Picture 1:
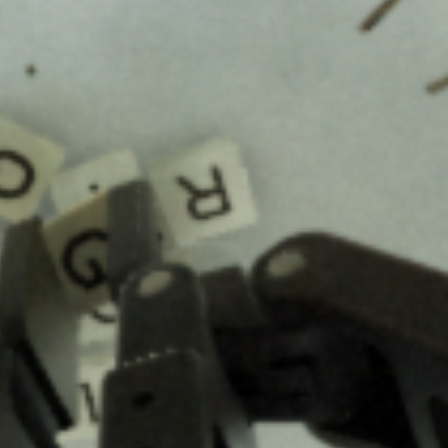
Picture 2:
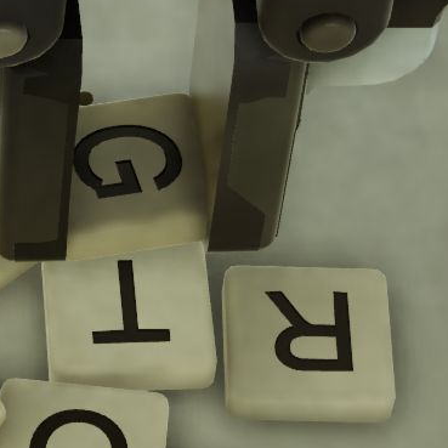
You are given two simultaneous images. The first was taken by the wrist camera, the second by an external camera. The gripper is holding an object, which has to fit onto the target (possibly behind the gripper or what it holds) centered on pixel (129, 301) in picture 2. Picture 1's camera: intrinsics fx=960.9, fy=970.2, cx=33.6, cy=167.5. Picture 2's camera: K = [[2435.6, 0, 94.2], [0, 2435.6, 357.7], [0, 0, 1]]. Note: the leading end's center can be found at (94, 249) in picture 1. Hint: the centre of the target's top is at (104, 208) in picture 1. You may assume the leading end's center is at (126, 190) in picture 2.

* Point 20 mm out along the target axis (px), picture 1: (102, 249)
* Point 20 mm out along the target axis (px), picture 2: (139, 194)
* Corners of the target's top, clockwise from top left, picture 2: (41, 236), (204, 231), (219, 368), (50, 373)
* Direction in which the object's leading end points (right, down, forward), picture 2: [-0.04, 0.66, 0.75]
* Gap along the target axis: 20 mm
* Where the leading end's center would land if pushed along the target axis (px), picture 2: (116, 297)
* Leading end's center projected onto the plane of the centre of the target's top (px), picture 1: (96, 208)
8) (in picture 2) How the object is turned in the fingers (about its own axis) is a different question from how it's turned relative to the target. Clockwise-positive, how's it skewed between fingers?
-10°
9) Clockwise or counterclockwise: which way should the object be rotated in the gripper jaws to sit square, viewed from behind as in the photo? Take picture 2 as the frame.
Clockwise
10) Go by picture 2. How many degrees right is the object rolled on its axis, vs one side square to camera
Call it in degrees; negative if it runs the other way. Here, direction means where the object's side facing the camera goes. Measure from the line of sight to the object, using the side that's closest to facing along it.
+17
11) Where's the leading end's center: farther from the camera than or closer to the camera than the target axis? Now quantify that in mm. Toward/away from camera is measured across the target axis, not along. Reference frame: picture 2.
0 mm
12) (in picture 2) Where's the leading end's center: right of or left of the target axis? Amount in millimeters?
Left, 1 mm
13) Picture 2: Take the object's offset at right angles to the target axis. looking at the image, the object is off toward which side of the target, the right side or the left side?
the left side
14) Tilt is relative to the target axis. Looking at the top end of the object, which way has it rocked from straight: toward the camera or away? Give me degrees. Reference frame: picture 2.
Away from the camera, 8°
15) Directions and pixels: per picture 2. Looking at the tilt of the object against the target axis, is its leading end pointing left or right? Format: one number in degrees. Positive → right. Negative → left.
+1
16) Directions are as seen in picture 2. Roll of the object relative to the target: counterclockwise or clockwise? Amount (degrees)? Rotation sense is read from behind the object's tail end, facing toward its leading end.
Counterclockwise, 10°
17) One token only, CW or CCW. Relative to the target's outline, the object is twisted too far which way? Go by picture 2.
CCW
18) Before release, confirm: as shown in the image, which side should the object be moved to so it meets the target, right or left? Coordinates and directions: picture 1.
Right
